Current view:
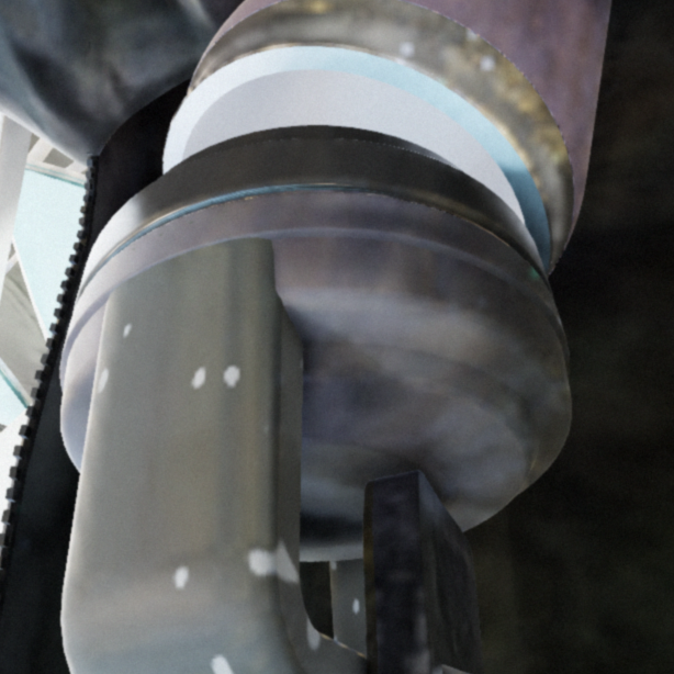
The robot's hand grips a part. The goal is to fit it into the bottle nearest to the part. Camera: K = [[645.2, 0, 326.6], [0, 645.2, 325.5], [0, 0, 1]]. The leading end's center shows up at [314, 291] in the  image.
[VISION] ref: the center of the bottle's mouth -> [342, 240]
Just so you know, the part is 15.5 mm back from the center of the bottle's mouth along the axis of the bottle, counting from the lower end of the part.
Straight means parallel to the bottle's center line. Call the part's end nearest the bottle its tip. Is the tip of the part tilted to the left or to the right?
The tip is tilted to the left.
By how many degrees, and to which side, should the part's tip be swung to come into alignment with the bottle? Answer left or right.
20 degrees, right
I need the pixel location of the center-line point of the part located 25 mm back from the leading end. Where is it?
[317, 410]
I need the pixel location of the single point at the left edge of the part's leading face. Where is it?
[116, 250]
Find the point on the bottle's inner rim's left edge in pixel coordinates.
[180, 159]
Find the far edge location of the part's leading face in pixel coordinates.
[270, 393]
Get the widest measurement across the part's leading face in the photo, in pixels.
392
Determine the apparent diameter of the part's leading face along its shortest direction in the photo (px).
269
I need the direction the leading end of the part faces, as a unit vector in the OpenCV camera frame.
[-0.03, -0.78, 0.63]
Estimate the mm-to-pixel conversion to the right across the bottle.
5.1
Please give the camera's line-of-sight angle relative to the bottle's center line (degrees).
45
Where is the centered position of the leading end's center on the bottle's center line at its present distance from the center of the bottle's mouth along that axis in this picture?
[316, 294]
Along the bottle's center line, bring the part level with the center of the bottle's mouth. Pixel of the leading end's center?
[341, 237]
